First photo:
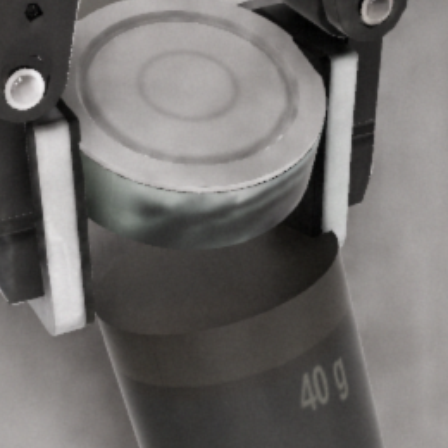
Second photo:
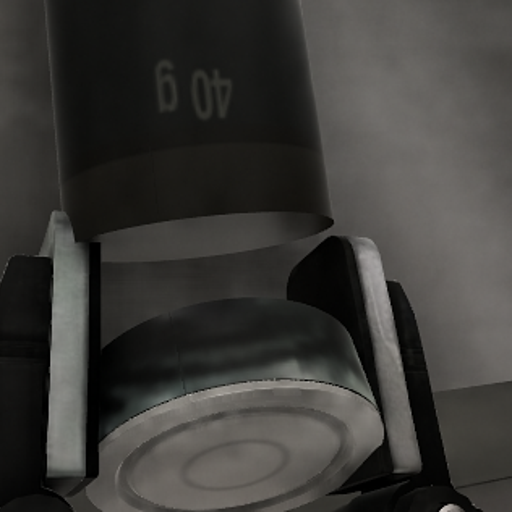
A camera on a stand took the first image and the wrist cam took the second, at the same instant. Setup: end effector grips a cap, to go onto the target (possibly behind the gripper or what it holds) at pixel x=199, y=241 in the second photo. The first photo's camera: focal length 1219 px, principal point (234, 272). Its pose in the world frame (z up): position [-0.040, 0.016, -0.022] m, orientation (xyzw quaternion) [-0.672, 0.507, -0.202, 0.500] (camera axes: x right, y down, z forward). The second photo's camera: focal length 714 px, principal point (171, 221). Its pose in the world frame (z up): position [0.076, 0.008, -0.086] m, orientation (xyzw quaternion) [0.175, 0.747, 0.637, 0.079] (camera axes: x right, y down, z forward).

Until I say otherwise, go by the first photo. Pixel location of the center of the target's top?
(213, 268)
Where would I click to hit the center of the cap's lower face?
(179, 147)
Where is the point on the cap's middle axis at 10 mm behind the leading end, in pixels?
(186, 98)
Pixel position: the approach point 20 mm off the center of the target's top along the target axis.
(181, 153)
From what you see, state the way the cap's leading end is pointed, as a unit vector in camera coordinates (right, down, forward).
[-0.13, 0.62, 0.77]
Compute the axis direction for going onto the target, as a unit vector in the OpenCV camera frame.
[0.24, 0.88, 0.42]
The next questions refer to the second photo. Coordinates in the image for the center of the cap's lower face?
(217, 383)
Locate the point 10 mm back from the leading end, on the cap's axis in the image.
(231, 447)
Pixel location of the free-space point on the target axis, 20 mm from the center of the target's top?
(214, 375)
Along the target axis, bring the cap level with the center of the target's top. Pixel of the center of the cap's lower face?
(201, 240)
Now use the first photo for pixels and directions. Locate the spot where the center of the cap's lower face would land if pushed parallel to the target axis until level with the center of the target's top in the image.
(213, 269)
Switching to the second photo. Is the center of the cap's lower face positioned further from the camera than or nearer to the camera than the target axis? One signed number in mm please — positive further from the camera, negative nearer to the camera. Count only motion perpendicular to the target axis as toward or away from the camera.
0
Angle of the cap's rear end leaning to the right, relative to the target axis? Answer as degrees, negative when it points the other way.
5
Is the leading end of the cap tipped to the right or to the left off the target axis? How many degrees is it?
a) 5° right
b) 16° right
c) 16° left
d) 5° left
d
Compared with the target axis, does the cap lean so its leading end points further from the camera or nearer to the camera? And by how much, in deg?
further, 33°
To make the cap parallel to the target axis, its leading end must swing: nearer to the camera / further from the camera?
nearer
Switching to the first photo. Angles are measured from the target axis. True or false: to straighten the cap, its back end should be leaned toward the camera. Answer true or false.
false
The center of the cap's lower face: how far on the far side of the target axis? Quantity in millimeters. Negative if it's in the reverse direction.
0
